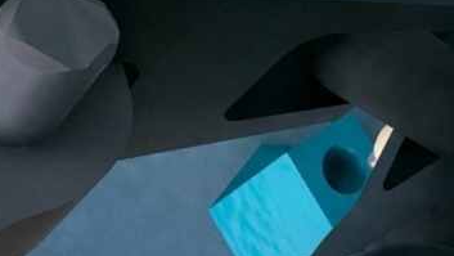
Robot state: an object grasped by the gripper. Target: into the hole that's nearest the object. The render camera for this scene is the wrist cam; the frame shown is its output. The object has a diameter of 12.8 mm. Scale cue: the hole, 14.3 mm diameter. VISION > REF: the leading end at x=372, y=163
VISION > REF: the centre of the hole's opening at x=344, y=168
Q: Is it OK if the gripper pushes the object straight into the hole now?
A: Not yet. Shift the object 2 mm up in the image and 3 mm away from the camera. Then push it straight in.
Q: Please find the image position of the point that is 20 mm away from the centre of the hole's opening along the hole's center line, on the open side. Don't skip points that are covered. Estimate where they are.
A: x=384, y=144
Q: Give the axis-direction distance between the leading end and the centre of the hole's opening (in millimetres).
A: 15 mm
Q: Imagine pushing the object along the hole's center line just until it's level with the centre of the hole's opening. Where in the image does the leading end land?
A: x=341, y=181
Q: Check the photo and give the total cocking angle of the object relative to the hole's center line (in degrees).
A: 1°
